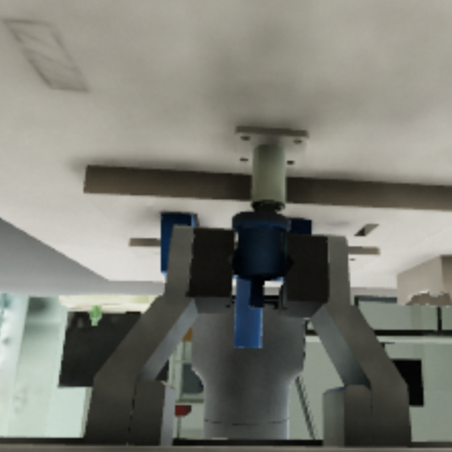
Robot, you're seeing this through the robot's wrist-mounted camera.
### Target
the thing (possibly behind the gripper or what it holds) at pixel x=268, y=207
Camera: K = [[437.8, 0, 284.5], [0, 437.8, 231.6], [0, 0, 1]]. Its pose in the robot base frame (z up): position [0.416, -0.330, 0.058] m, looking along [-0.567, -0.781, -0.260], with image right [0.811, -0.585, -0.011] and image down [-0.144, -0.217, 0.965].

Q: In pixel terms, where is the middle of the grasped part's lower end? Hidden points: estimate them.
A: [261, 218]
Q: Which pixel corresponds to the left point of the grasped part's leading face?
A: [231, 216]
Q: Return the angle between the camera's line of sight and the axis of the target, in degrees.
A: 71.8
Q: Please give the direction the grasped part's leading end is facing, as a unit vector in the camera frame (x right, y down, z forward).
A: [0.04, -0.97, 0.23]
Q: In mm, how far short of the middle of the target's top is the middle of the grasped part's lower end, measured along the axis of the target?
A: 2 mm
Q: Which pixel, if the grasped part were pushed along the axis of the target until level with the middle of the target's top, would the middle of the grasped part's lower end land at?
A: [261, 212]
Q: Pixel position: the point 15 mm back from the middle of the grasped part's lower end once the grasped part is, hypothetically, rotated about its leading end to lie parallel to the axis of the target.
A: [259, 277]
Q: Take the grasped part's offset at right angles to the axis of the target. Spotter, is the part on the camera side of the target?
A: No
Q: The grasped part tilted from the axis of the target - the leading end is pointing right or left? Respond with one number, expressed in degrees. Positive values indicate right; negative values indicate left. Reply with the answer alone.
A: 1.4
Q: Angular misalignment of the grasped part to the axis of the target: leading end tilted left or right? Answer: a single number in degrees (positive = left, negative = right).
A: -1.4
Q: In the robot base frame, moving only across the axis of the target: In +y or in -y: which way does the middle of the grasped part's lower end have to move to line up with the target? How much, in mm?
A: 2 mm +y
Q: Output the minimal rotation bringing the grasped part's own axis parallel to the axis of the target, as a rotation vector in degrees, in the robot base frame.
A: [0, 2, 0]
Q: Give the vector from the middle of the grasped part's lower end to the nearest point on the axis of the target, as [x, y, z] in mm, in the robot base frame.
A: [3.7, 1.9, 0.0]
